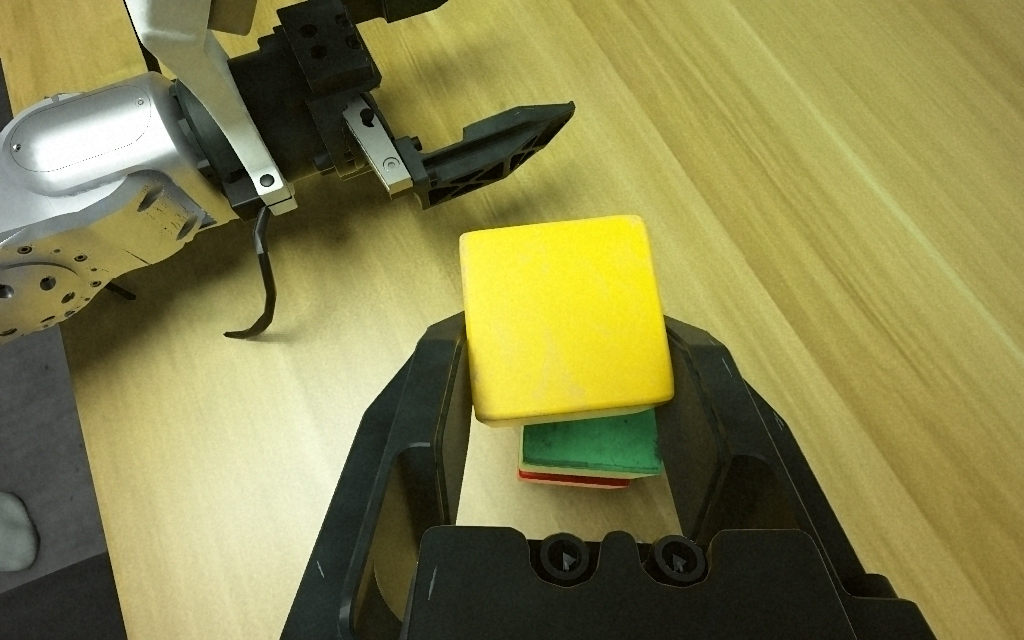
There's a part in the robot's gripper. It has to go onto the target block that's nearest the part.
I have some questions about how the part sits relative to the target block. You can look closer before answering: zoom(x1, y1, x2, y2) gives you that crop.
zoom(370, 150, 790, 570)
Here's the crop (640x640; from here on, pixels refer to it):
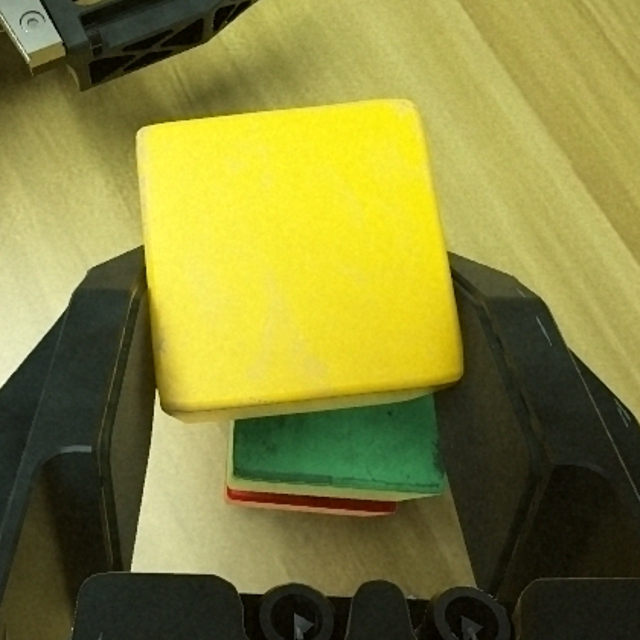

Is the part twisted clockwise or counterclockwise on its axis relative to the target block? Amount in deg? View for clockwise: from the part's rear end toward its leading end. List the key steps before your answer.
Across its leading end, its midline runs from (172, 314) to (391, 290)
Matched to the target block, that would run from (171, 295) to (392, 308)
So it's rolled about 10° counterclockwise
Final answer: counterclockwise, 10°

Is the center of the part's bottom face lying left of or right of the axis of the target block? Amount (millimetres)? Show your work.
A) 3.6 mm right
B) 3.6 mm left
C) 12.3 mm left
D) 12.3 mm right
Leading end at (281, 302), target block at (341, 378)
Gap along the axis ≈ 11.9 mm
Pushed straight on, it lands at (276, 318)
Its miss has a component of 63.1 px left
Scale that way ≈ 5.14 px/mm
Offset = 63.1 / 5.14 = 12.3 mm
Final answer: C

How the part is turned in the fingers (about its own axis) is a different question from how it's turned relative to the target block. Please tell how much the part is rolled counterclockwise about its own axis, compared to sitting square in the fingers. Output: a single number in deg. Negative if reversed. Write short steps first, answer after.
Across its leading end, its midline runs from (172, 314) to (391, 290)
Square in the fingers, that would run from (171, 299) to (392, 304)
So it's rolled about 8° counterclockwise
Final answer: 8

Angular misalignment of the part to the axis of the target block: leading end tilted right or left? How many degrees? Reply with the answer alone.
right, 3°

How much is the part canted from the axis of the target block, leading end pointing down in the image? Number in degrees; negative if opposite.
-5

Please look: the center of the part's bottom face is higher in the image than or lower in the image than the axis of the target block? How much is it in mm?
higher, 11.8 mm

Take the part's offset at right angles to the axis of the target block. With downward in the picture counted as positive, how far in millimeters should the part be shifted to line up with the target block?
+11.8 mm

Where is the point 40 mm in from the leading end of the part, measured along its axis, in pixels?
(294, 246)

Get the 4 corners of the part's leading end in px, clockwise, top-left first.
(162, 209), (374, 186), (409, 401), (182, 425)

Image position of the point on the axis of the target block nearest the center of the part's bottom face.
(352, 366)
